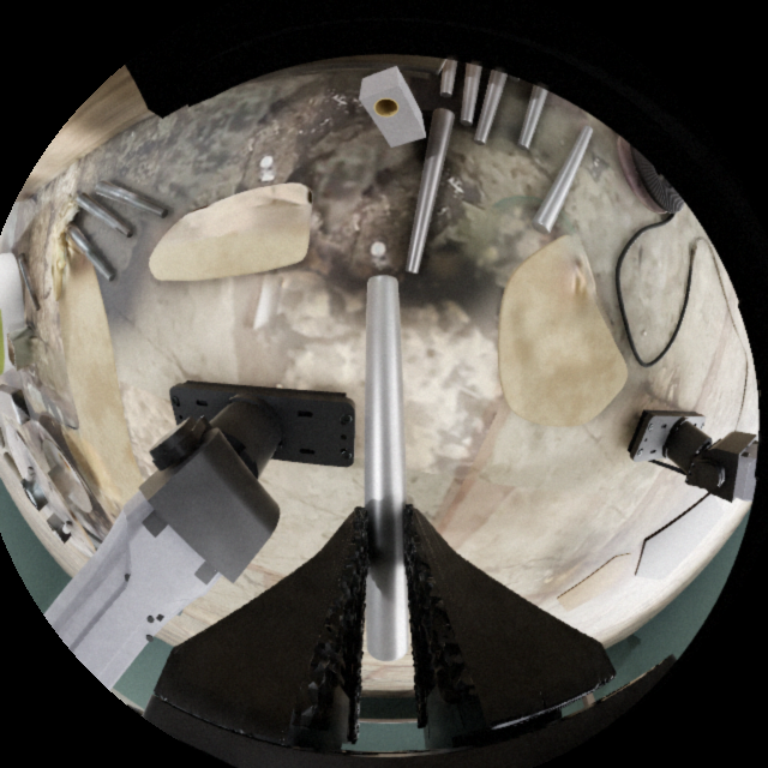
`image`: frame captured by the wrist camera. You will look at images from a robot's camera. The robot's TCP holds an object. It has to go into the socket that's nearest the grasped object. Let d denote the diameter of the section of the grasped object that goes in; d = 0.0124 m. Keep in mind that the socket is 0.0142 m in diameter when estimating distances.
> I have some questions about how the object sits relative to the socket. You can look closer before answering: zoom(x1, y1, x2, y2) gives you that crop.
zoom(130, 60, 560, 490)
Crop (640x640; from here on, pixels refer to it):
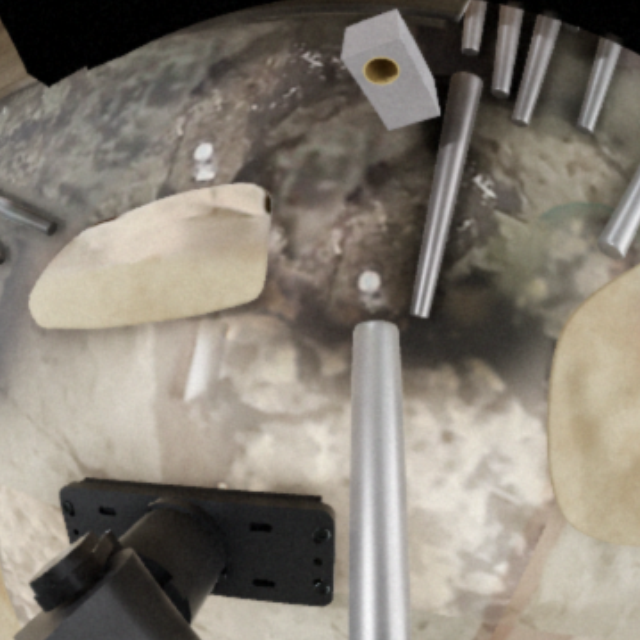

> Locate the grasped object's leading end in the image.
[375, 327]

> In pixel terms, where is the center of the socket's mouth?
[381, 71]

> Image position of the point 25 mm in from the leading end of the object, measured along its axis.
[377, 433]

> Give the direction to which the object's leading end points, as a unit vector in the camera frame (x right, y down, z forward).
[-0.01, -1.00, 0.04]

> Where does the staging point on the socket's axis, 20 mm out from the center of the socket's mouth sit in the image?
[381, 90]

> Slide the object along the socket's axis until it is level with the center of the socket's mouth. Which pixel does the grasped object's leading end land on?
[377, 54]

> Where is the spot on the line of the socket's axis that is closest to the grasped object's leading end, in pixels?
[382, 344]

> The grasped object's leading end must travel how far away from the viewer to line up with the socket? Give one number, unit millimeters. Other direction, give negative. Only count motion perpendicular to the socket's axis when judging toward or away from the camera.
9.3

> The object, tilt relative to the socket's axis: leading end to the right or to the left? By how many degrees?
0.9° left

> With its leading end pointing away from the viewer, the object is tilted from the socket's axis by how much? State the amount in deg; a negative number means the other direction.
-4.9

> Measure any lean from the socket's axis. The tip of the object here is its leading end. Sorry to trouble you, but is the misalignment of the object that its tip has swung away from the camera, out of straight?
No
